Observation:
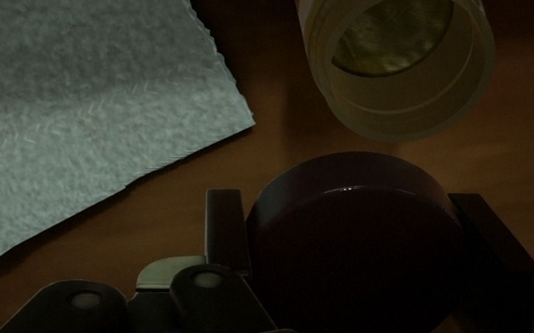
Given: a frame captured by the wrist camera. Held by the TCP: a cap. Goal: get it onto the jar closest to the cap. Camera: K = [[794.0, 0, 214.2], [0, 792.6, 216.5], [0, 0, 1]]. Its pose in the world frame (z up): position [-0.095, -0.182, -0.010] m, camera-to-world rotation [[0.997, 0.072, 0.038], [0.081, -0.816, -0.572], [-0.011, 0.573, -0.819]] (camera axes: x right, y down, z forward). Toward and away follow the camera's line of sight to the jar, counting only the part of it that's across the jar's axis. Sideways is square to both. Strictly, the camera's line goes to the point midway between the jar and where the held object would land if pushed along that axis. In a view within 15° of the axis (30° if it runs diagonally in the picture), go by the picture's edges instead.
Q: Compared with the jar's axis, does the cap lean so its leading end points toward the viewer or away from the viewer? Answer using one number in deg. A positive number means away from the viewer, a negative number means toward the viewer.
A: -2

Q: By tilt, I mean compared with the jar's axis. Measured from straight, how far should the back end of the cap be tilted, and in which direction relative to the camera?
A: 2°, toward the camera

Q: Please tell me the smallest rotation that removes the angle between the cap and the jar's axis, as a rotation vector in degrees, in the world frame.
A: [-1, -1, 0]

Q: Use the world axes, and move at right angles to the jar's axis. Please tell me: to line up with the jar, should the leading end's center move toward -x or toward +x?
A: +x

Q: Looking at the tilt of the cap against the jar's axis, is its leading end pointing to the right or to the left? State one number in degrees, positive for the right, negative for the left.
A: -1
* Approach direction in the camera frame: [0.01, -0.57, 0.82]

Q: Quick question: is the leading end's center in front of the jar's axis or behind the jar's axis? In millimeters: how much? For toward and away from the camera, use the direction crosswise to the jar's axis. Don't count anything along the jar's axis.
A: 15.1 mm behind

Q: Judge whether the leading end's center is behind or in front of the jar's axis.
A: Behind
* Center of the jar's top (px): [407, 68]
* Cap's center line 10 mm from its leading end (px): [353, 275]
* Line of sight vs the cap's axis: 39°
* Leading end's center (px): [345, 243]

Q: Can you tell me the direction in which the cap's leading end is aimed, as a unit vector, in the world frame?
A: [-0.02, 0.02, -1.00]
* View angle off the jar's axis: 27°
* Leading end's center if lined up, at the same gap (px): [442, 147]
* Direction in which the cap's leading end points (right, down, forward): [-0.01, -0.59, 0.81]
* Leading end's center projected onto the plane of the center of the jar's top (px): [327, 155]
